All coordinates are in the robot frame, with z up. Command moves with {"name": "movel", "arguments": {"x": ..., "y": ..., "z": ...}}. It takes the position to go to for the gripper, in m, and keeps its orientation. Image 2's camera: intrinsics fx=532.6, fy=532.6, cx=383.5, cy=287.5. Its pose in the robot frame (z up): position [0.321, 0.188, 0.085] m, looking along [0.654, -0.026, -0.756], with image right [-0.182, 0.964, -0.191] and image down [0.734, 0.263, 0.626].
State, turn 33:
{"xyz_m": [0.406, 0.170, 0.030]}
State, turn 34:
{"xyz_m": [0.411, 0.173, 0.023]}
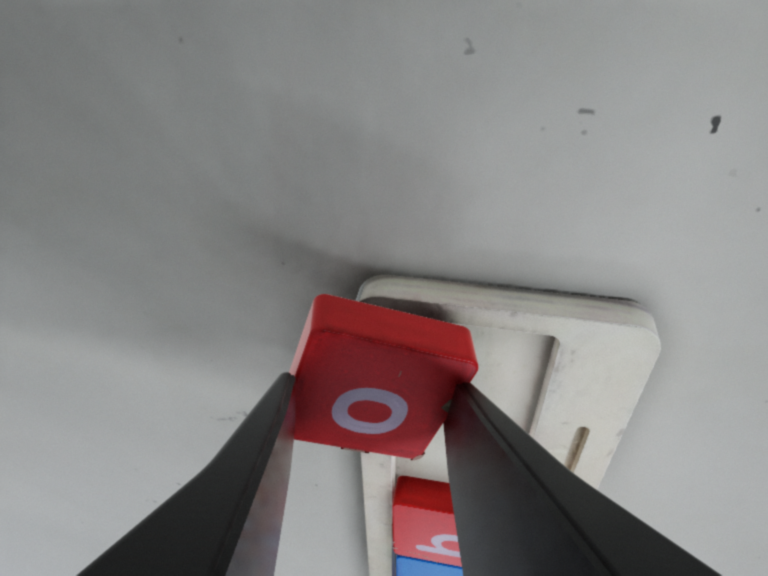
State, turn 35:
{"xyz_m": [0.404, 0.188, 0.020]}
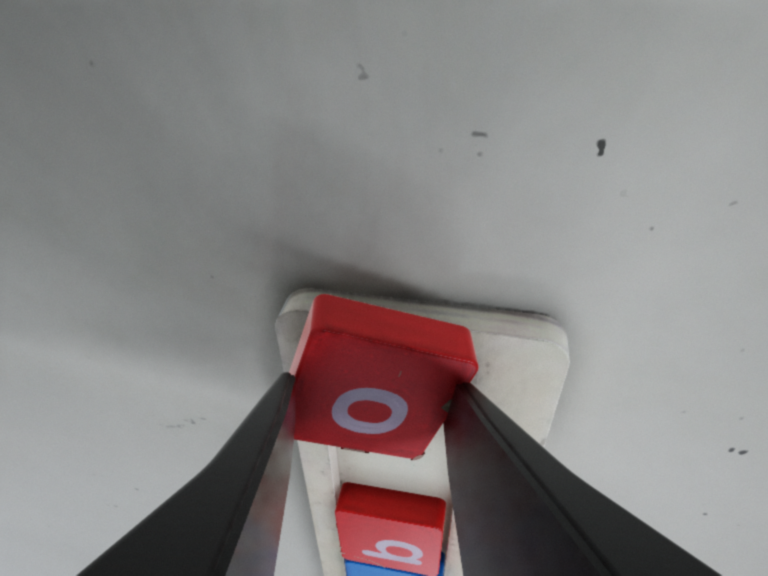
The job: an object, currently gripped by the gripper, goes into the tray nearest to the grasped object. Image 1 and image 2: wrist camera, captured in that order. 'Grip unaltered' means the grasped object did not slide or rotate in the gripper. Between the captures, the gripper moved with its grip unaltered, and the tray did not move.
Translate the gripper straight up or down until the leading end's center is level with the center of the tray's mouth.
{"name": "movel", "arguments": {"x": 0.404, "y": 0.188, "z": 0.015}}
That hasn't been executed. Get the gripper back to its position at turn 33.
{"name": "movel", "arguments": {"x": 0.406, "y": 0.170, "z": 0.030}}
